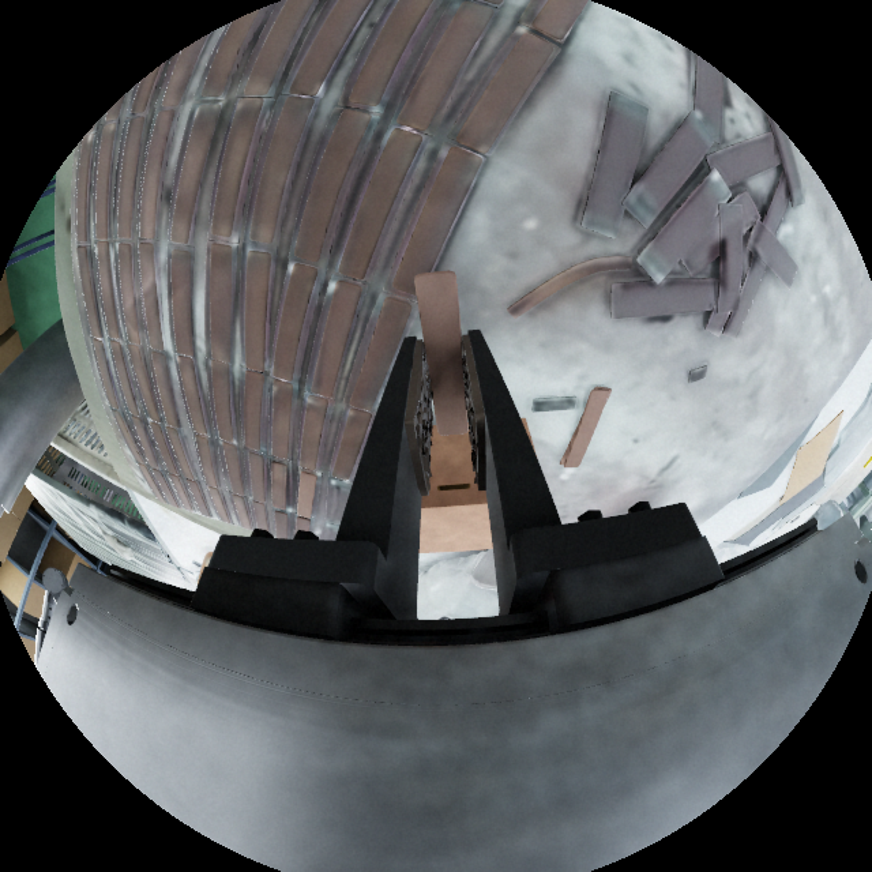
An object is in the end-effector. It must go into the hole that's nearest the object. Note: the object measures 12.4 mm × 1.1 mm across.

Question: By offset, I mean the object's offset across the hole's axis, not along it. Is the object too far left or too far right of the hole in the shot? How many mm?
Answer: Right, 2.4 mm
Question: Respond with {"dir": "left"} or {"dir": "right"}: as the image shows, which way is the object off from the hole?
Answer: {"dir": "right"}
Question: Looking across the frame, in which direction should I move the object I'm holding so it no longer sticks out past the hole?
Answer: To the left.
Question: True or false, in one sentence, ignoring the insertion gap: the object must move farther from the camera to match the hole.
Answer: False, it must not move farther from the camera.
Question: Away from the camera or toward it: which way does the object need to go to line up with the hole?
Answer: toward
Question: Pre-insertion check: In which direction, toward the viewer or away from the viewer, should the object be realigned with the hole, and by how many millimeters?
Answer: Toward the viewer, 3.7 mm
